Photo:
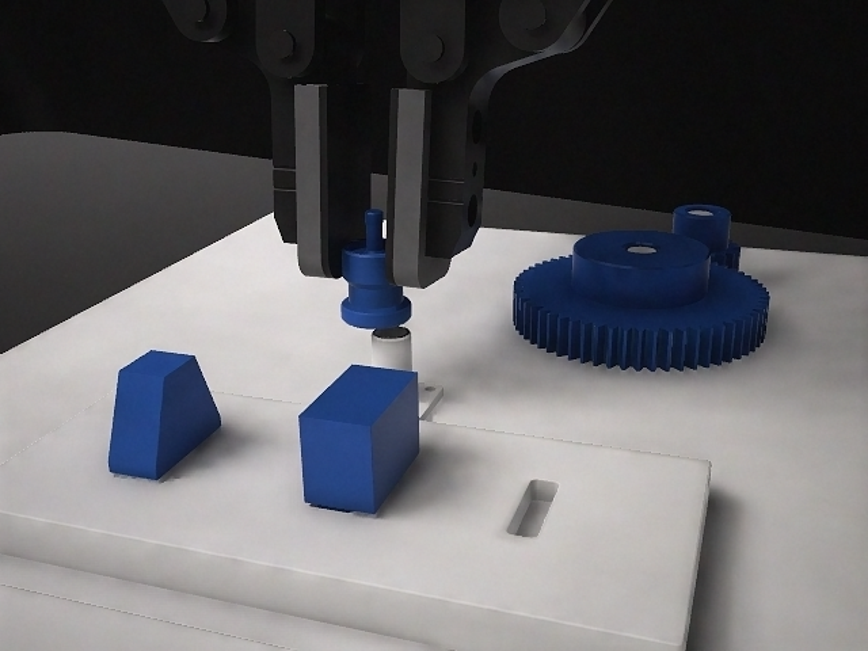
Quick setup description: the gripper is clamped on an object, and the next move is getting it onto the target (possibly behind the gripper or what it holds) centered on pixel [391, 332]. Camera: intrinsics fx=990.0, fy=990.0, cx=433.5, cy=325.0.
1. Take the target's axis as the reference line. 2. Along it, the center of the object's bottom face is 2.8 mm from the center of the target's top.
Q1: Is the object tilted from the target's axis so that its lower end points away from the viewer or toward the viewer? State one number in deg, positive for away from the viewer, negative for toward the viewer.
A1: 0

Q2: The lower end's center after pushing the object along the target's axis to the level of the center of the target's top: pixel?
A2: [377, 330]

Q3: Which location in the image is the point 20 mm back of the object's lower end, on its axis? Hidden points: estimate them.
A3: [374, 223]

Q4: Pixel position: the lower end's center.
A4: [376, 317]

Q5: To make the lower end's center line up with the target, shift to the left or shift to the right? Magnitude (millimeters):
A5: Right, 2.9 mm

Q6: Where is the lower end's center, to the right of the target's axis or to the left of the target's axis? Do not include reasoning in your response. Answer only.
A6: Left

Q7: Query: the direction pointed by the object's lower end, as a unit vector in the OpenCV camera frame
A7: [0.00, 0.94, 0.35]
